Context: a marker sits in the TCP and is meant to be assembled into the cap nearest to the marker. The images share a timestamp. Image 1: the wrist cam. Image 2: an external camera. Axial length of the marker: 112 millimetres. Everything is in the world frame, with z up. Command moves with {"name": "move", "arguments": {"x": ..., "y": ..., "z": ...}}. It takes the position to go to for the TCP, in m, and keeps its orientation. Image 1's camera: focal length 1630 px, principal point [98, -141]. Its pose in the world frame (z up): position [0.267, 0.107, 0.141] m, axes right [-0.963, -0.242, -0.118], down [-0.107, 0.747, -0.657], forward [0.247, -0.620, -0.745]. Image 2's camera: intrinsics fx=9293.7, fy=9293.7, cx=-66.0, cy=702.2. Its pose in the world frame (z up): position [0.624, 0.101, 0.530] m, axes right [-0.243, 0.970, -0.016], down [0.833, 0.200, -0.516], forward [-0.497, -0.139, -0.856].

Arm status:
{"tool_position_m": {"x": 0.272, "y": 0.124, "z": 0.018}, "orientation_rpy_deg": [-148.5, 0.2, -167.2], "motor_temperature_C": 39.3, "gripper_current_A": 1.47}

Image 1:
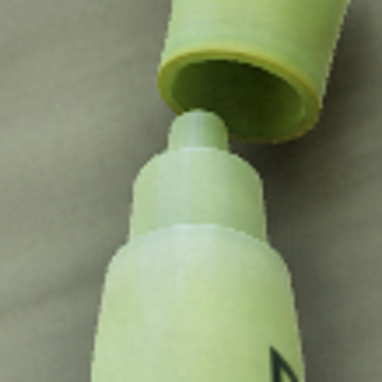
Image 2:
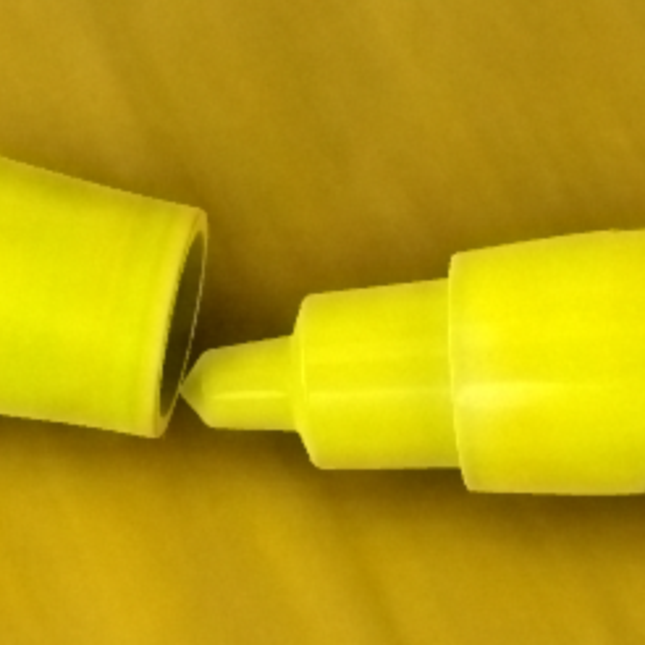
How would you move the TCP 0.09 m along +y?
{"name": "move", "arguments": {"x": 0.272, "y": 0.214, "z": 0.018}}
